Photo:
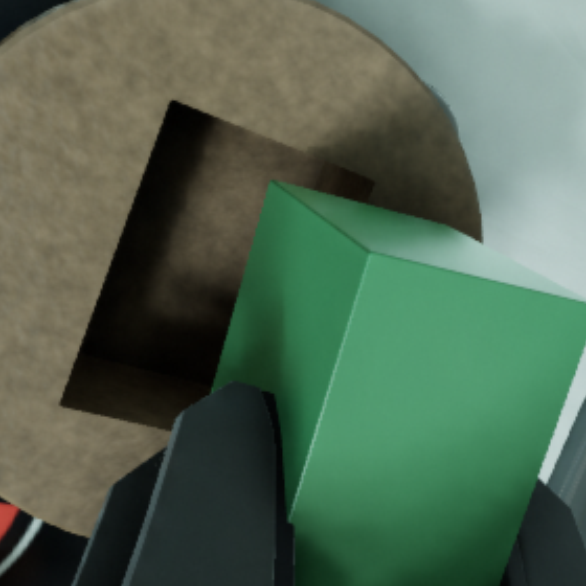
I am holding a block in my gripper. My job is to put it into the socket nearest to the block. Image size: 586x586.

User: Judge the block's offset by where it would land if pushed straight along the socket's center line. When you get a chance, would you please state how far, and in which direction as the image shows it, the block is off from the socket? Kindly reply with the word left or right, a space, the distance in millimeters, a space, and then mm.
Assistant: right 13 mm

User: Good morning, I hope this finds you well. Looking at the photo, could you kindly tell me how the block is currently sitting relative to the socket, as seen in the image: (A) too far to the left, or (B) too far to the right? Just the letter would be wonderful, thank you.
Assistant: B

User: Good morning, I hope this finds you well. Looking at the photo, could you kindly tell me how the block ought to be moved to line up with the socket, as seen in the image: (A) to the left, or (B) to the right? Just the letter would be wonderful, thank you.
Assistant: A

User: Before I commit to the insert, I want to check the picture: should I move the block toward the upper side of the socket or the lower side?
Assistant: Move it toward the upper side in the picture.

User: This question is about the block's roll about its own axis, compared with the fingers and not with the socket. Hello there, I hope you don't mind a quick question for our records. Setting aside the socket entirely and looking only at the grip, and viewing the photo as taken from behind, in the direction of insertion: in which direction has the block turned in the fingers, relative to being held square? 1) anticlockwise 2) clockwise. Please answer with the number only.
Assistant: 1

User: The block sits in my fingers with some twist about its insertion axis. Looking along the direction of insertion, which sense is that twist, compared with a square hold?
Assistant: Counterclockwise

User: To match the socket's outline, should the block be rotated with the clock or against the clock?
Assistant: with

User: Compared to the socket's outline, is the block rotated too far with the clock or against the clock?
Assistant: against
